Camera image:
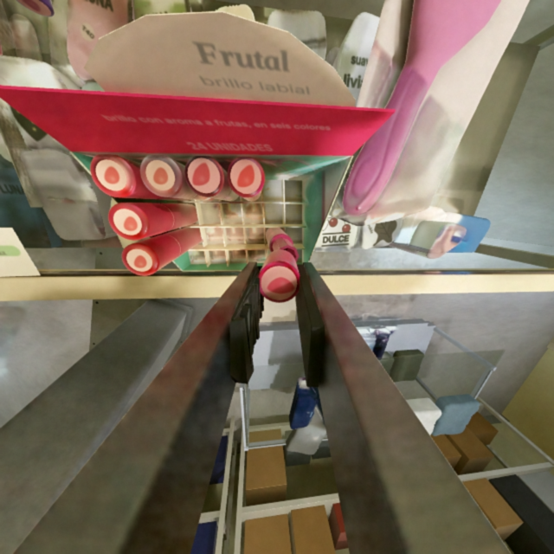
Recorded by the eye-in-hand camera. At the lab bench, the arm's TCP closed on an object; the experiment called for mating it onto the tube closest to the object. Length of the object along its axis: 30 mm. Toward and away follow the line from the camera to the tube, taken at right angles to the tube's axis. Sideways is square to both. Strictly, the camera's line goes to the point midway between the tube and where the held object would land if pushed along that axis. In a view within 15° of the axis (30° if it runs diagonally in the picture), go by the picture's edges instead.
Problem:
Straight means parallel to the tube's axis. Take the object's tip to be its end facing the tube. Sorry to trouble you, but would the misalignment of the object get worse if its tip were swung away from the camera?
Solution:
Yes
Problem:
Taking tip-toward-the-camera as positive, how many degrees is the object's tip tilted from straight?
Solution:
-7 degrees
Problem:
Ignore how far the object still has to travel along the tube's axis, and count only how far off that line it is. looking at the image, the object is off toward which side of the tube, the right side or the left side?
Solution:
the left side
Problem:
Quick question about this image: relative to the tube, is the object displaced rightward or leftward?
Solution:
It's displaced leftward.
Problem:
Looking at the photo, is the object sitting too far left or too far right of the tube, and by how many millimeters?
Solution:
Too far left, 6 mm
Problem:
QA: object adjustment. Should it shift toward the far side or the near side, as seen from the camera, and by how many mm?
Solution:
Near side, 1 mm
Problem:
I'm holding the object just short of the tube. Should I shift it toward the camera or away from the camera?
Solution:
I should shift it toward the camera.
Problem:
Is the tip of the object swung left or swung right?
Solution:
It's swung right.
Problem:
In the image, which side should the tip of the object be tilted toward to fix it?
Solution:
Left
